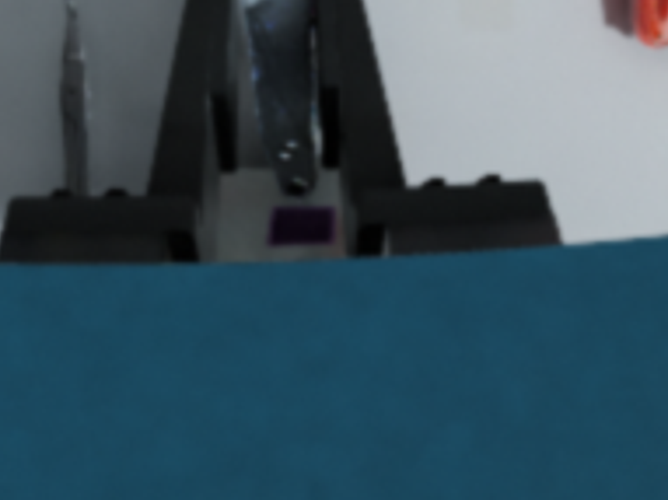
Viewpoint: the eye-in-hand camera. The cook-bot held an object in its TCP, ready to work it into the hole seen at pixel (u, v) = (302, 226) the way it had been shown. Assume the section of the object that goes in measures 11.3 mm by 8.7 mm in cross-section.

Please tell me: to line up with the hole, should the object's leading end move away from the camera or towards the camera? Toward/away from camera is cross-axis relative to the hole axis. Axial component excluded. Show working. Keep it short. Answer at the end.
Leading end at [296, 193], hole at [302, 226]
Gap along the axis ≈ 1.0 mm
Pushed straight in, it lands at [297, 195]
Its miss has a component of 30.8 px away from the camera
Scale that way ≈ 3.2 px/mm
Offset = 30.8 / 3.2 = 9.6 mm
Answer: towards
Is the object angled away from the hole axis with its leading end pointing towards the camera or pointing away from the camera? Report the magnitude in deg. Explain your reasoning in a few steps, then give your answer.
Leading end at [296, 193]
30 mm back along its center line: [286, 82]
If it were straight, that would be at [285, 93]
The difference has a component of 11.5 px away from the camera
At about 3.0 px/mm, that's 11.5 / 3.0 = 3.8 mm
Its rear end leans asin(3.8 / 30) = 7° that way, so its leading end points towards the camera
Answer: 7° towards
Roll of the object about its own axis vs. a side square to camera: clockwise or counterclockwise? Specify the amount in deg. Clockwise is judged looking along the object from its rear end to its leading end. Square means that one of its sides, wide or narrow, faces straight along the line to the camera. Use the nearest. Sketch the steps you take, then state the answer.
Across its leading end, its midline runs from [283, 193] to [310, 192]
Square to the camera, that would run from [283, 194] to [310, 191]
So it's rolled about 2° clockwise
Answer: 2° clockwise
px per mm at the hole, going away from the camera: 3.3
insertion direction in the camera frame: [0.06, 0.80, 0.60]
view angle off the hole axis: 42°
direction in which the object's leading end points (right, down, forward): [0.06, 0.87, 0.49]
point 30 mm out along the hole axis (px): [291, 127]
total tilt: 7°
